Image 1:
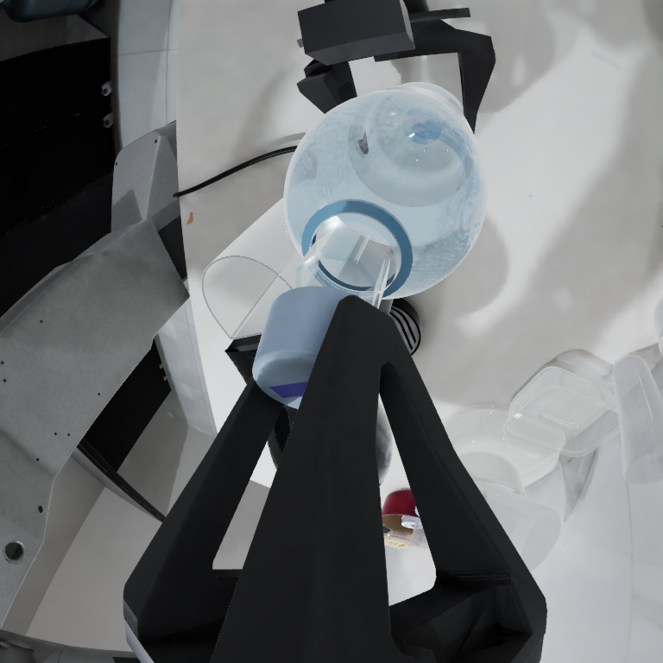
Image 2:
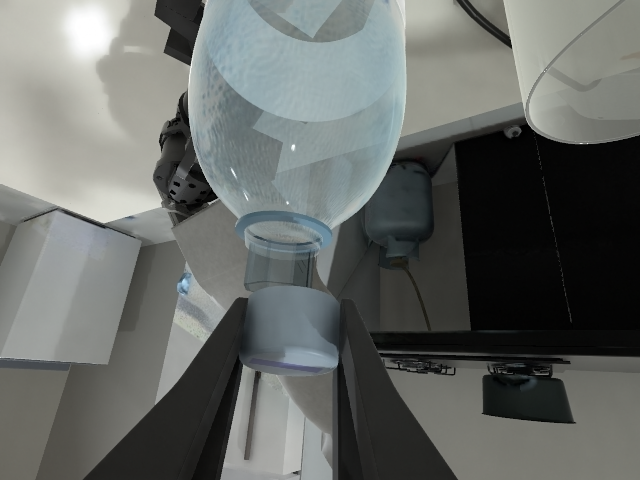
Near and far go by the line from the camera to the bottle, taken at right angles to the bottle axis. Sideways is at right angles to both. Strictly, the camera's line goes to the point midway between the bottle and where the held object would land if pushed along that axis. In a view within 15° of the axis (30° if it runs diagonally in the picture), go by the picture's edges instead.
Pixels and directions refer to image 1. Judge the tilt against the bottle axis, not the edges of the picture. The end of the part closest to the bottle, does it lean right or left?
It leans left.
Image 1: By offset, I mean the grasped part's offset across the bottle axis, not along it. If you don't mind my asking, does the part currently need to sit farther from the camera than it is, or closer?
closer
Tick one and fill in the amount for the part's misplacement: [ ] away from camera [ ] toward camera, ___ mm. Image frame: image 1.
Away from camera, 7.0 mm
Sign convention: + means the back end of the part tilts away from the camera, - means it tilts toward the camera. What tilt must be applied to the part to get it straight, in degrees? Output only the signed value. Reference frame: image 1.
-6
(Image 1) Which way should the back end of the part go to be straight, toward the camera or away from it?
Toward the camera, by 6°.
